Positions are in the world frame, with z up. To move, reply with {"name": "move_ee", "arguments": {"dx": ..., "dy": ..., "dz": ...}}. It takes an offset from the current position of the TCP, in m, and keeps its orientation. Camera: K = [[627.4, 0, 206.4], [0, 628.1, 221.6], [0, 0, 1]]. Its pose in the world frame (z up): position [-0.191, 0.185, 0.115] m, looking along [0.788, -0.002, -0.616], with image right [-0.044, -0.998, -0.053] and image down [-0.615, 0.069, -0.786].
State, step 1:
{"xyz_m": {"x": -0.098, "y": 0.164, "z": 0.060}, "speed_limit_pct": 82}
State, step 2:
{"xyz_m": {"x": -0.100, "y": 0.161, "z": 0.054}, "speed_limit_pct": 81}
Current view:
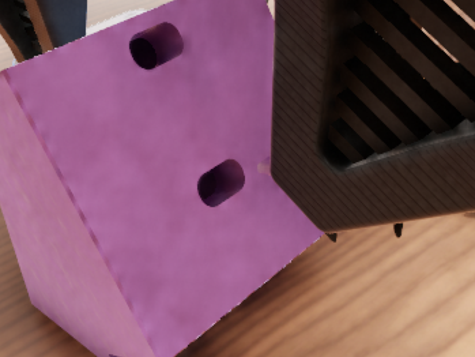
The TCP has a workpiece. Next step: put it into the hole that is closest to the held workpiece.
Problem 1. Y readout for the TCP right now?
0.161 m

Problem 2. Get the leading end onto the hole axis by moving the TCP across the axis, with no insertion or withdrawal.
{"name": "move_ee", "arguments": {"dx": -0.002, "dy": 0.001, "dz": -0.002}}

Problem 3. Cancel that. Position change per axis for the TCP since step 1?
{"x": -0.002, "y": -0.003, "z": -0.006}
